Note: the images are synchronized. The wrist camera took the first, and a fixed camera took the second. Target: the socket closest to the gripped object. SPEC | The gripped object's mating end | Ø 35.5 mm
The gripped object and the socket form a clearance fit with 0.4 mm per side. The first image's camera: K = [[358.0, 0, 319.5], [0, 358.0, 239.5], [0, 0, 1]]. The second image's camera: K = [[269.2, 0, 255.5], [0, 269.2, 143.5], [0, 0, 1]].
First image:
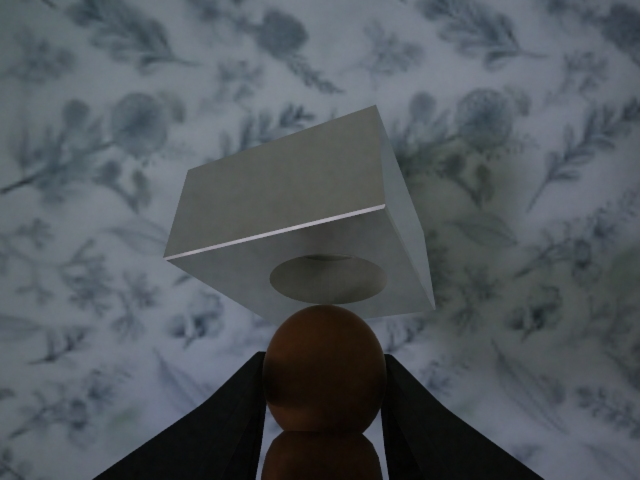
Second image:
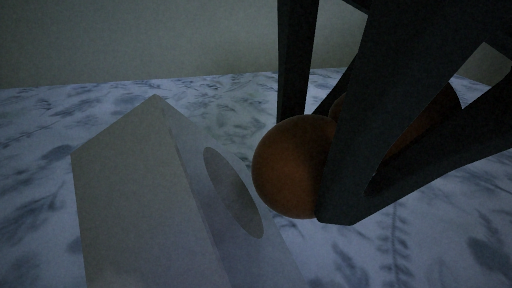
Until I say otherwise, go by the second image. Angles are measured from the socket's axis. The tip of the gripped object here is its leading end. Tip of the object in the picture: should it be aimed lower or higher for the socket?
lower
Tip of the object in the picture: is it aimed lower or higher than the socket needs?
higher
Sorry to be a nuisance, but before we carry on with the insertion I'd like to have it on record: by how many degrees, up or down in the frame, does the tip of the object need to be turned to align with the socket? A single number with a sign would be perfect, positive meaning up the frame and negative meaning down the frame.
-3°
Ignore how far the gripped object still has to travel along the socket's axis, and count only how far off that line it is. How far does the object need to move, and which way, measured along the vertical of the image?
5.0 mm toward the top
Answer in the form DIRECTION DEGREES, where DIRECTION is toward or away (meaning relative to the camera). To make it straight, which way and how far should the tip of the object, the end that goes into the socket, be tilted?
away 2
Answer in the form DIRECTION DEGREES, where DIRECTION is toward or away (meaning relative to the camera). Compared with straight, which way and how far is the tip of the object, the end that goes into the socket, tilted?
toward 2
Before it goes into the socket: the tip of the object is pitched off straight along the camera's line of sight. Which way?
Toward the lens
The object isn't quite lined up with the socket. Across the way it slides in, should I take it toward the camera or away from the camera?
toward
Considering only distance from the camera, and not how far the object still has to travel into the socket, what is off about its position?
It is too far from the camera
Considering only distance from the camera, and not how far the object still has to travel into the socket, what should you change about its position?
Move it closer to the camera
